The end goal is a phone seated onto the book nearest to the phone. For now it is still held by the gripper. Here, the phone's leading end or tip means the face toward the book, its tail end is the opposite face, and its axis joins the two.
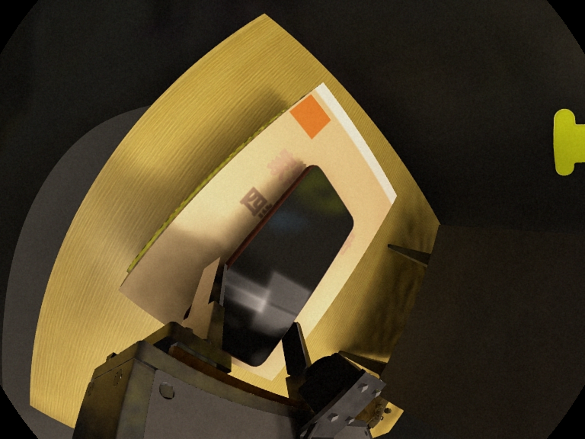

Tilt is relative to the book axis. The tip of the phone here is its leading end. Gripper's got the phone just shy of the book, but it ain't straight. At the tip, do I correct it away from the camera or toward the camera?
Away

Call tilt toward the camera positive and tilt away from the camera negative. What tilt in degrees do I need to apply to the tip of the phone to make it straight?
-4.8°

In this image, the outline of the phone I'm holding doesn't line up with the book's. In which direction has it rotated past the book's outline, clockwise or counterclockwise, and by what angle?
Clockwise, 1.8°.

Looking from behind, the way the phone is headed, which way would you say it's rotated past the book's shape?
Clockwise.

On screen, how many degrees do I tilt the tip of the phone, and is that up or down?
4.0°, up

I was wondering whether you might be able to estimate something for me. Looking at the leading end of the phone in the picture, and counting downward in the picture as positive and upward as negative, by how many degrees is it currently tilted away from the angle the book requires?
+4.0°

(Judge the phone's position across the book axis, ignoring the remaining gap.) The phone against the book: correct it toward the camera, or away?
away

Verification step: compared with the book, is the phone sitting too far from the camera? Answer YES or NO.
NO

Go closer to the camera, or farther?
Farther.

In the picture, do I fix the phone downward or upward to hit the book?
Fix it upward in the picture.
